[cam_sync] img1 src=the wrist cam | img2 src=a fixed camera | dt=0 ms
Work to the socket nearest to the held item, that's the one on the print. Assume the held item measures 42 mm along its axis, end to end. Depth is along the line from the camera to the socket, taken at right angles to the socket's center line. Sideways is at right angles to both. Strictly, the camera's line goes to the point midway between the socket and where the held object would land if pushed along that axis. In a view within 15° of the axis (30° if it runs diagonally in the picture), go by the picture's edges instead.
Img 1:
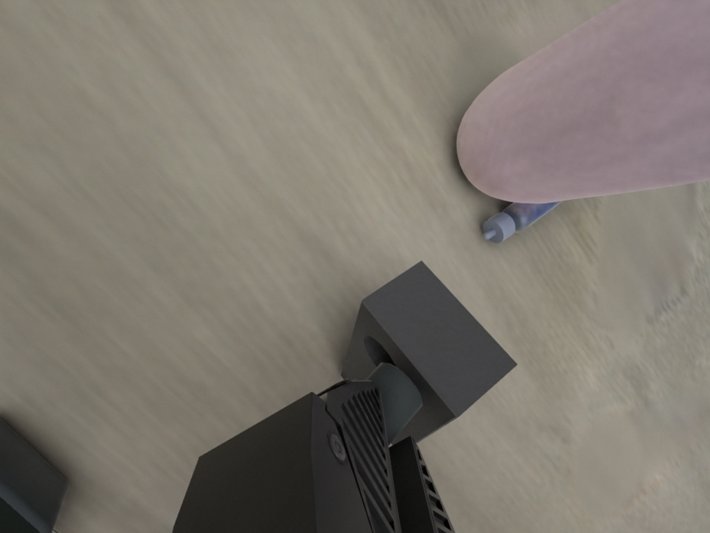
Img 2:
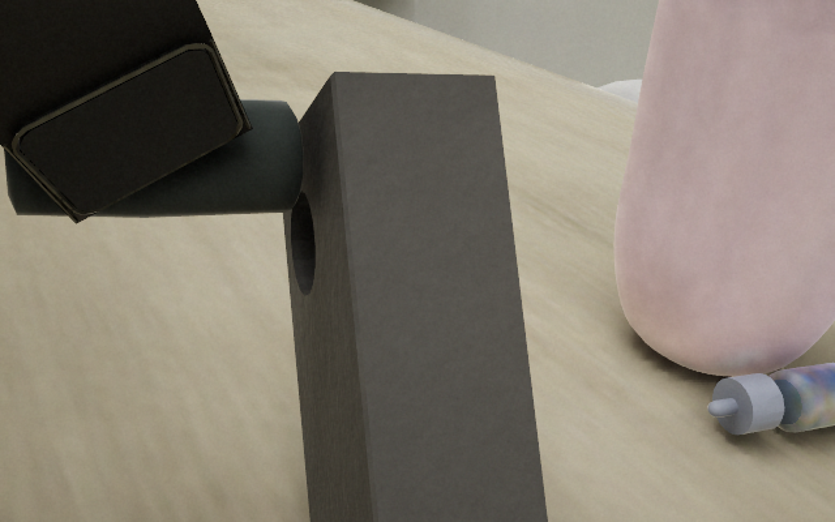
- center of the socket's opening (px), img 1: x=381, y=359
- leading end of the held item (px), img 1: x=402, y=383
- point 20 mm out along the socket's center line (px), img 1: x=335, y=393
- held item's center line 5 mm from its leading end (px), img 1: x=391, y=394
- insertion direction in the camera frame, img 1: [0.79, -0.49, 0.38]
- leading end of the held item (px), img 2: x=288, y=156
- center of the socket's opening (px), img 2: x=302, y=242
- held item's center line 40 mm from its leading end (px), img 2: x=18, y=160
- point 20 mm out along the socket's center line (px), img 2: x=187, y=249
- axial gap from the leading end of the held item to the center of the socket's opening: 3.6 mm
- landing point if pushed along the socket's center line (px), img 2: x=310, y=156
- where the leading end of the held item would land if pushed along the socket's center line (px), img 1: x=411, y=376
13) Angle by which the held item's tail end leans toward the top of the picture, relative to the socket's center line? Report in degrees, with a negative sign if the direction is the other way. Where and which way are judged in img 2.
0
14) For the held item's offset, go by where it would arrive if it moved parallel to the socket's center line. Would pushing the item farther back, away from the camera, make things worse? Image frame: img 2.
No
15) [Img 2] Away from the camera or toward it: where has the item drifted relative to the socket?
Toward it
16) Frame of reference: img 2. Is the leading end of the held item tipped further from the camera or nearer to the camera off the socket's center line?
further
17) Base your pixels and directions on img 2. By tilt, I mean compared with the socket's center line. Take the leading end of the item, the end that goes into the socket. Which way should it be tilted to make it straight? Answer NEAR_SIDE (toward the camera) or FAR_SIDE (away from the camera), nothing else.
NEAR_SIDE
